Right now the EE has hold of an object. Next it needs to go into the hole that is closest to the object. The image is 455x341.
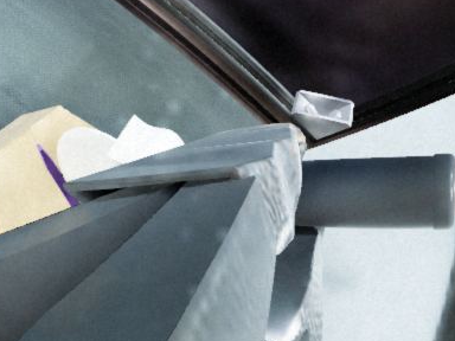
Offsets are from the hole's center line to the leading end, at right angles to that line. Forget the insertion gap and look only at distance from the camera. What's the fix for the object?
Move it away from the camera.

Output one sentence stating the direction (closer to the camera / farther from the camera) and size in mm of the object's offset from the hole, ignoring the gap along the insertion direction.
The object is 4 mm closer to the camera.

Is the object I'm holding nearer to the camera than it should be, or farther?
It's nearer than it should be.

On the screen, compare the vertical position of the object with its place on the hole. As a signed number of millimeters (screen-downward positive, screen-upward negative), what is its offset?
-3 mm
